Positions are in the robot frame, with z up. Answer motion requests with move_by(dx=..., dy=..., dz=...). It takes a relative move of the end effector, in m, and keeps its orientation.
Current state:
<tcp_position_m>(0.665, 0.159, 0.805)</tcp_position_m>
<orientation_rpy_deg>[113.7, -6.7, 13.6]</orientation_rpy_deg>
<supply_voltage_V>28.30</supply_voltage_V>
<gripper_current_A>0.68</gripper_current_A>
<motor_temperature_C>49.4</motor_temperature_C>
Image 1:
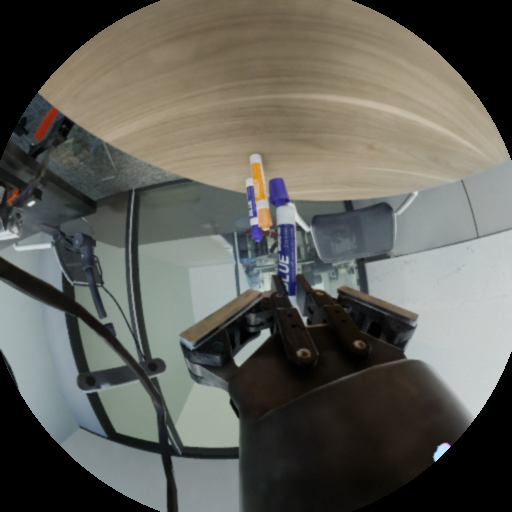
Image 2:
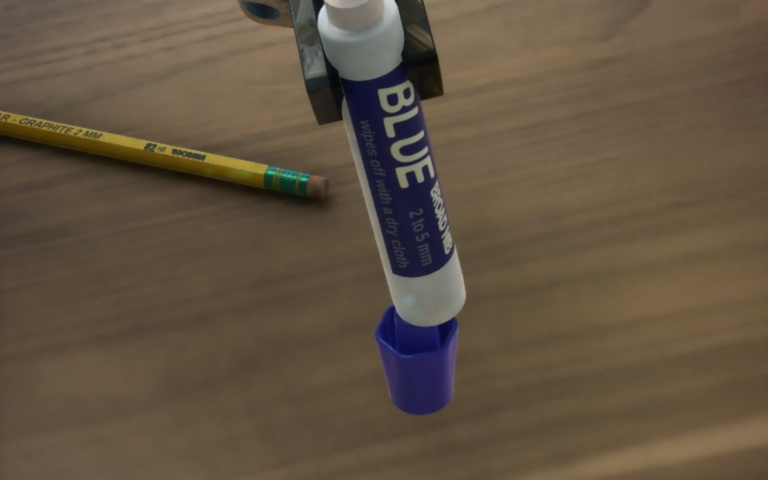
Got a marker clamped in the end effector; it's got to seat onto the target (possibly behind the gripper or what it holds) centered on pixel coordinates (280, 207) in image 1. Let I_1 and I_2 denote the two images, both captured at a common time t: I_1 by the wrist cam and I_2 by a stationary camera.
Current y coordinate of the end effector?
0.159 m
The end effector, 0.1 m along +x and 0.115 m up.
move_by(dx=0.100, dy=0.000, dz=0.115)
